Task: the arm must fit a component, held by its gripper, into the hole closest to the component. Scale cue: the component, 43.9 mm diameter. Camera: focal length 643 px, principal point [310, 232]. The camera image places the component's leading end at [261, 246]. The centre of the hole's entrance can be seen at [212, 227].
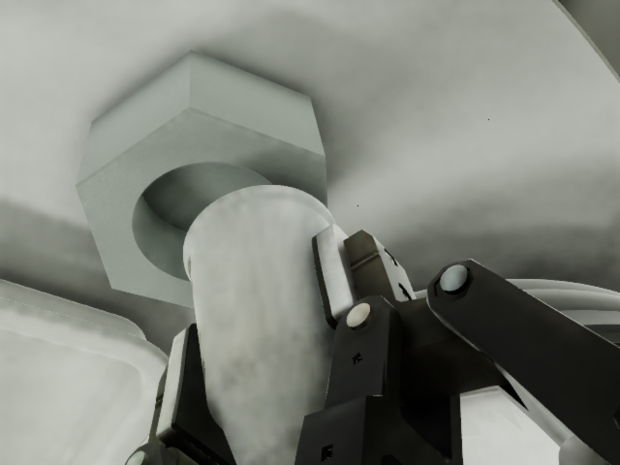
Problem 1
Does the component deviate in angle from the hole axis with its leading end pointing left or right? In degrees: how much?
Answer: left, 5°
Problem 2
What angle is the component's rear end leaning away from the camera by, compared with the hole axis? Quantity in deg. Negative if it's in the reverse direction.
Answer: -1
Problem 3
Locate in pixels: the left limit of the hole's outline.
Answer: [132, 232]
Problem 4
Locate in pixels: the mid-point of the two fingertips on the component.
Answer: [279, 302]
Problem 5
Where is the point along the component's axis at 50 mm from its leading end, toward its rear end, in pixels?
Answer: [294, 389]
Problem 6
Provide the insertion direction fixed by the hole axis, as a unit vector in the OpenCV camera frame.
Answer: [-0.13, -0.64, 0.76]
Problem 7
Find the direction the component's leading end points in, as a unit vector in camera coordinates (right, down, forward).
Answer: [-0.21, -0.62, 0.75]
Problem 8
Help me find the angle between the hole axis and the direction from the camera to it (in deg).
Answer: 39°
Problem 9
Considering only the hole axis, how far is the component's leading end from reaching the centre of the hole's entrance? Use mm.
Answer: 10.2 mm
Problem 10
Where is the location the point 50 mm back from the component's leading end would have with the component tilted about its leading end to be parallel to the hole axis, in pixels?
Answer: [276, 392]
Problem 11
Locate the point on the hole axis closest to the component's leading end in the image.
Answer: [213, 250]
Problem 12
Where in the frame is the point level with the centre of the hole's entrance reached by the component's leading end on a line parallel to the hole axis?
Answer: [259, 224]
